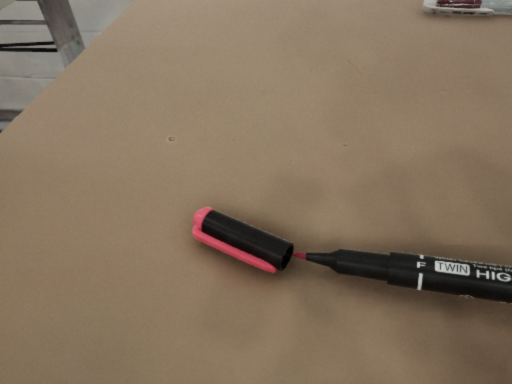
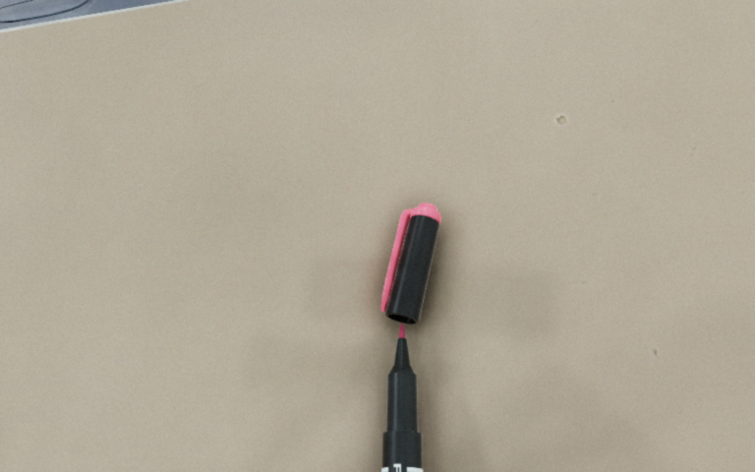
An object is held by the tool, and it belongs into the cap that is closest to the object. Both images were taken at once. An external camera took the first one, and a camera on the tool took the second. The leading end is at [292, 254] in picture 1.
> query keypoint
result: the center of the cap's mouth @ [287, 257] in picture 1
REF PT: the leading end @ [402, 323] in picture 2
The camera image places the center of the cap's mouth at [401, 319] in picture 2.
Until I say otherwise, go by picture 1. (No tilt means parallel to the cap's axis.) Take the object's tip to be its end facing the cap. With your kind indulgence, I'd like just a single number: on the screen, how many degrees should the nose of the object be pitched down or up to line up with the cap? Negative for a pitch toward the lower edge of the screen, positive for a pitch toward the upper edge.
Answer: +15.7°

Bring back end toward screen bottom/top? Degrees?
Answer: Toward screen bottom, 15.7°

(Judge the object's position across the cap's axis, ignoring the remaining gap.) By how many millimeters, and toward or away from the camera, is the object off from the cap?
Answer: 1.4 mm toward the camera.

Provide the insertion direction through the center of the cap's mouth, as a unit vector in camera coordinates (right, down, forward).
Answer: [-0.85, -0.33, 0.41]

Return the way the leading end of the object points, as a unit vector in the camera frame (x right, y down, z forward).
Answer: [-0.93, -0.08, 0.36]

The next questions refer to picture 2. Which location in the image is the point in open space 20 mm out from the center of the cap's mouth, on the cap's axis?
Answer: [386, 385]

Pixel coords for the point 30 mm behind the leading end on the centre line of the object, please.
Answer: [402, 429]

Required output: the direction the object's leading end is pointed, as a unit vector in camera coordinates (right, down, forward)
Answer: [0.03, -0.85, 0.52]

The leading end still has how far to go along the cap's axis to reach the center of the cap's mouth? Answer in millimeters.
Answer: 1.7 mm

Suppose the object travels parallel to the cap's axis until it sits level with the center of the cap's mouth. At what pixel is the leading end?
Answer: [403, 317]

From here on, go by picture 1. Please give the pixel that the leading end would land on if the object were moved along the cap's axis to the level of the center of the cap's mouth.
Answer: [287, 252]

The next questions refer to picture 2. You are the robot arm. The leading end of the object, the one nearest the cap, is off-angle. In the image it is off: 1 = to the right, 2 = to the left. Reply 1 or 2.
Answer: 2

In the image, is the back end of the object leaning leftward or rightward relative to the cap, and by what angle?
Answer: Rightward, 12.5°

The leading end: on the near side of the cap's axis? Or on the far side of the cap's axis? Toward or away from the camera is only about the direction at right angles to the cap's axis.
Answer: Near side

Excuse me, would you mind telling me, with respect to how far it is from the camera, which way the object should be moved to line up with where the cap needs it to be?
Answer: Farther from the camera
